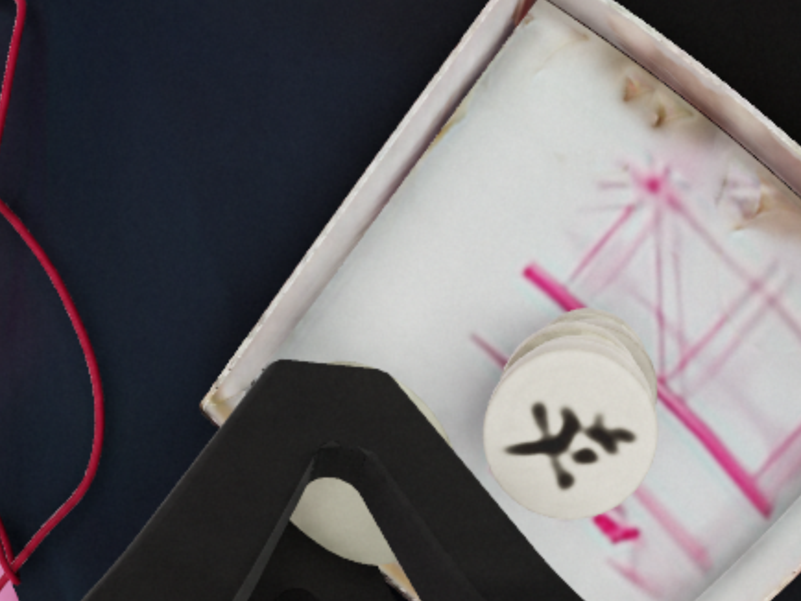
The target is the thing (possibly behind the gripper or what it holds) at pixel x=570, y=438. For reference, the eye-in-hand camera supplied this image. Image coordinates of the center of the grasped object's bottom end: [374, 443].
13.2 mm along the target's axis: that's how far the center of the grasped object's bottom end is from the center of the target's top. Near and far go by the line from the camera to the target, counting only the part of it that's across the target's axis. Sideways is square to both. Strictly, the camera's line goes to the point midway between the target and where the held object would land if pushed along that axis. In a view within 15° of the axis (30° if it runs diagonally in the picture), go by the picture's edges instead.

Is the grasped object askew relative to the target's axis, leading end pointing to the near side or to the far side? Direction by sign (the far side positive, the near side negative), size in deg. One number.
-26
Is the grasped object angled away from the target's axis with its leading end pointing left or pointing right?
right
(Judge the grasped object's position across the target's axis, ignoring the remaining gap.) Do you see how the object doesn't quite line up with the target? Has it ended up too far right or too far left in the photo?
It's ended up too far left.
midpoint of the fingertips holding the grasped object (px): [310, 446]
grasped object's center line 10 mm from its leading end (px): [330, 487]
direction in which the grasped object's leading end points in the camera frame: [0.60, -0.42, 0.68]
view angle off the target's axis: 17°
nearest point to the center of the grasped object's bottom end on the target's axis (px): [567, 468]
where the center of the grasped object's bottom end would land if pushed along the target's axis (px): [400, 418]
